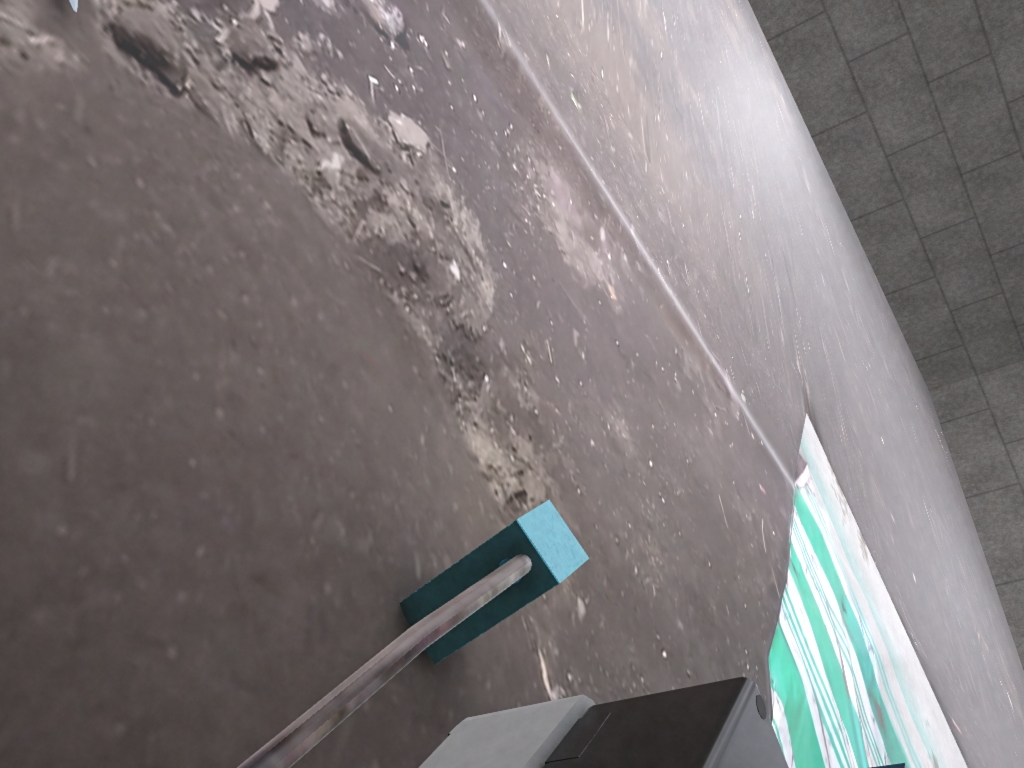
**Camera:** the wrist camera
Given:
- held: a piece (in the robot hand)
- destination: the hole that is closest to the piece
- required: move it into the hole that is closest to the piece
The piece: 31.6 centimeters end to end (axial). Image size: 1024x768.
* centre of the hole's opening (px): (510, 571)
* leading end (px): (524, 562)
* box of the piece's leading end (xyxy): [516, 553, 533, 571]
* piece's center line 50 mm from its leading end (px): (463, 608)
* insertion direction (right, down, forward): [0.41, -0.12, 0.90]
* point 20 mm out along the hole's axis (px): (487, 587)
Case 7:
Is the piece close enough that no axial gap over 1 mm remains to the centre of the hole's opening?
yes
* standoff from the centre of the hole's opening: 0.000 m
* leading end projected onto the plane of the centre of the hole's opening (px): (524, 562)
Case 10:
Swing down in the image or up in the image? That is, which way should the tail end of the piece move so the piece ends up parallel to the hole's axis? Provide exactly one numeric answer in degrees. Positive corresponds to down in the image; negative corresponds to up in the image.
-1
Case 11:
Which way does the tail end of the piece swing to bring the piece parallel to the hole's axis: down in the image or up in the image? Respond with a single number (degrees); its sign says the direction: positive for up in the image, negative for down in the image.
1
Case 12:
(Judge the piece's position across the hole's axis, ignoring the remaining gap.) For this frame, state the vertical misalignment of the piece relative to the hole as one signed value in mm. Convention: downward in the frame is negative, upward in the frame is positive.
+4 mm
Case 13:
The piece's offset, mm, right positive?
6 mm
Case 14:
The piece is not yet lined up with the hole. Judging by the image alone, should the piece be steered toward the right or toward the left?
Toward the left
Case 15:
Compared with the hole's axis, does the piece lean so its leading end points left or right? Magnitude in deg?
0°
